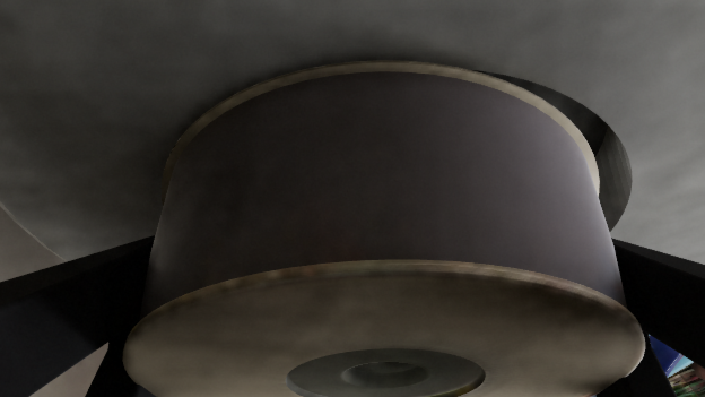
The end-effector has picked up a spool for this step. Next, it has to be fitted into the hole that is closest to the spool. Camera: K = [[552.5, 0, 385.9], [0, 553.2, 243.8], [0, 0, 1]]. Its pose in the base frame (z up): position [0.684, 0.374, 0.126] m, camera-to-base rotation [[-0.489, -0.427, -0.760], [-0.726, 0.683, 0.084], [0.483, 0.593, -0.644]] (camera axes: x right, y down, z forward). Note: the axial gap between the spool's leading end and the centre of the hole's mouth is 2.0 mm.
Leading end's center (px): [381, 224]
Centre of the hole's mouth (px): [415, 225]
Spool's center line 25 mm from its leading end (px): [385, 371]
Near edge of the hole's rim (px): [418, 67]
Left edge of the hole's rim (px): [213, 231]
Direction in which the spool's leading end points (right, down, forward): [-0.03, -0.86, 0.51]
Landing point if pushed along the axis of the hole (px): [381, 214]

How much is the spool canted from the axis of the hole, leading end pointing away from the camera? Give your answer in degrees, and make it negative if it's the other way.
1

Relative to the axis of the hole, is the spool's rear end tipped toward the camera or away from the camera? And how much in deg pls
Toward, 1 degree

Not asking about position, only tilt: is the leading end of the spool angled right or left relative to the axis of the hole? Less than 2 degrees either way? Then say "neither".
neither

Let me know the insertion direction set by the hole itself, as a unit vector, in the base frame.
[0.00, -0.54, -0.84]

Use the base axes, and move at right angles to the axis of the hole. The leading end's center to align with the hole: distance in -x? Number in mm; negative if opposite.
6

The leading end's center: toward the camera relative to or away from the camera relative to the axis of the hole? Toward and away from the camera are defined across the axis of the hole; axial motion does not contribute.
Toward

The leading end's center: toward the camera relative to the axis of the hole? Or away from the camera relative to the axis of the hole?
Toward

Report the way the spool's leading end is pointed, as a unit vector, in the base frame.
[0.00, -0.53, -0.85]
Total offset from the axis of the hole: 7 mm
